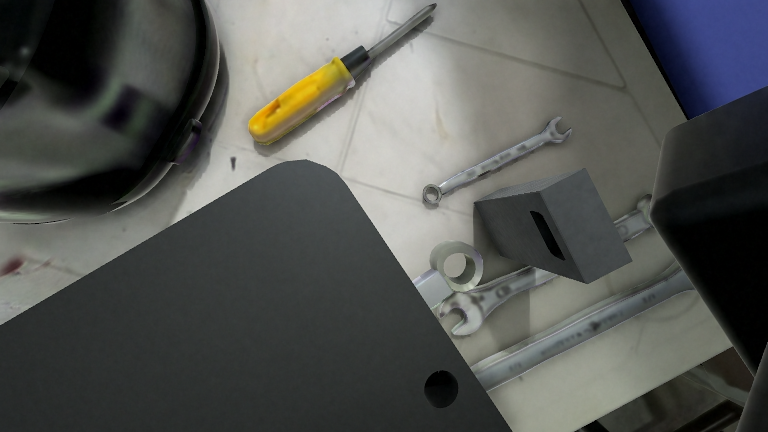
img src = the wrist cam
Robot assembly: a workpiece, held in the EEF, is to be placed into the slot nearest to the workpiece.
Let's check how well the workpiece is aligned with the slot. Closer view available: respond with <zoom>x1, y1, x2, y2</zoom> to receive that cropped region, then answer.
<zoom>430, 140, 640, 350</zoom>
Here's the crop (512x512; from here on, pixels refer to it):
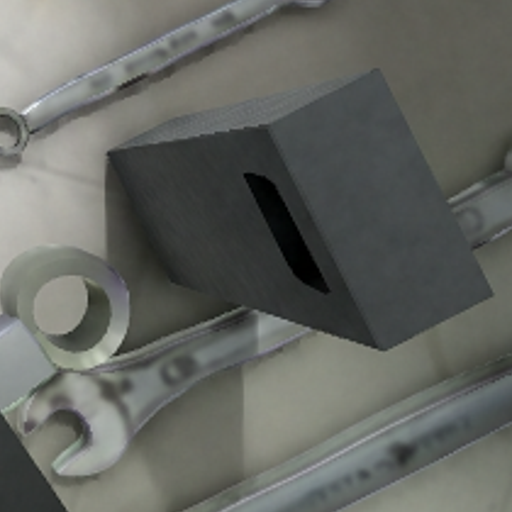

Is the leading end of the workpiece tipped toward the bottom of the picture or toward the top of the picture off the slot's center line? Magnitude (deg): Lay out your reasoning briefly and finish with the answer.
Leading end at [114, 271]
20 mm back along its center line: [28, 331]
If it were straight, that would be at [20, 319]
The difference has a component of 14.6 px toward the bottom of the picture
At about 5.47 px/mm, that's 14.6 / 5.47 = 2.7 mm
Its rear end leans asin(2.7 / 20) = 8° that way, so its leading end points toward the top of the picture
So: 8 degrees up

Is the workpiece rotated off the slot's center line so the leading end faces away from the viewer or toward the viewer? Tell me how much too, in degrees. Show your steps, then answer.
If it were straight, the workpiece would be seen about 77° from end-on
It's seen about 75° from end-on
Its rear end leans 77 - 75 = 2° toward the viewer, so its leading end points away from the viewer
So: 2 degrees away
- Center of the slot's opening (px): [284, 231]
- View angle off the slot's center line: 65 degrees
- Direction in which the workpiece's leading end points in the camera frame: [0.83, -0.56, 0.07]
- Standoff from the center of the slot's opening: 31.9 mm
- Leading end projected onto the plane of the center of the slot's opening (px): [262, 196]
